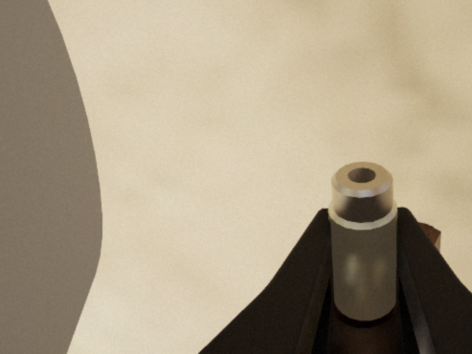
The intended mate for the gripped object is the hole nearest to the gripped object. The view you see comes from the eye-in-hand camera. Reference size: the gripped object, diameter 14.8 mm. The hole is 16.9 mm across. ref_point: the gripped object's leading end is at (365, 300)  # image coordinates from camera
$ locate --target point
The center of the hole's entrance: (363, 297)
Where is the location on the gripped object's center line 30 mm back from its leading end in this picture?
(362, 191)
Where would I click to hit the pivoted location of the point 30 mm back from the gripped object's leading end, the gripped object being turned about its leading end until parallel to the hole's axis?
(364, 191)
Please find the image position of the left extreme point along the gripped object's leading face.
(335, 301)
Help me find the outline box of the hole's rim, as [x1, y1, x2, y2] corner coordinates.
[328, 271, 398, 328]
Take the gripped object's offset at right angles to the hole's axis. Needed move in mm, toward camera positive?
-2.0 mm
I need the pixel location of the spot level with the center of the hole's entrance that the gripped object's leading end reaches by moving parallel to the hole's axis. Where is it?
(365, 304)
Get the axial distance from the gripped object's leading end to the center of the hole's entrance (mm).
1.2 mm
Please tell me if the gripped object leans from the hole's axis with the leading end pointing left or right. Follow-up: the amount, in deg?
right, 1 degree
